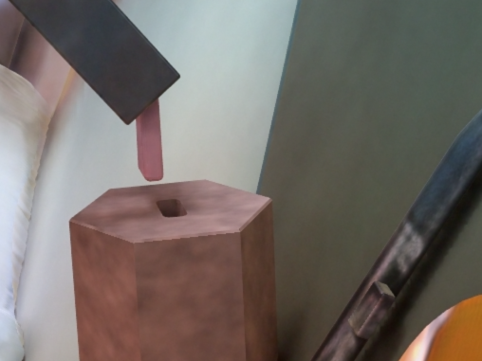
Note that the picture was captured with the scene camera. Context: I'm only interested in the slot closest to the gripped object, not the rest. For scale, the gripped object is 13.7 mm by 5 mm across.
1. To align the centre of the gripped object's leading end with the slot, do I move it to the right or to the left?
Right
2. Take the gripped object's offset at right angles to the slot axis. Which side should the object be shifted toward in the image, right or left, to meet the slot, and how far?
Right, 4.6 mm
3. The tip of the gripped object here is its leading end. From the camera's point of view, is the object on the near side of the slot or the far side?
The far side.
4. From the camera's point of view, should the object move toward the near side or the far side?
Toward the near side.
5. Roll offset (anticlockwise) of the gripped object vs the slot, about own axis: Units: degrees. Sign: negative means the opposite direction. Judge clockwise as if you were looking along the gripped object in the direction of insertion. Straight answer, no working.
0
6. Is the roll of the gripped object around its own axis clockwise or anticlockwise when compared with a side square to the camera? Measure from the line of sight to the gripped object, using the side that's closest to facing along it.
Anticlockwise
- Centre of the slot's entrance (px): (171, 208)
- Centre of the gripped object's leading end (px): (151, 175)
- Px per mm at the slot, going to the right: 4.0
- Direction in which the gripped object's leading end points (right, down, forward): [0.04, 0.96, 0.29]
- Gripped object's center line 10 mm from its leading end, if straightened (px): (148, 137)
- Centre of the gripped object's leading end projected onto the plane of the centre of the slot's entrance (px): (152, 197)
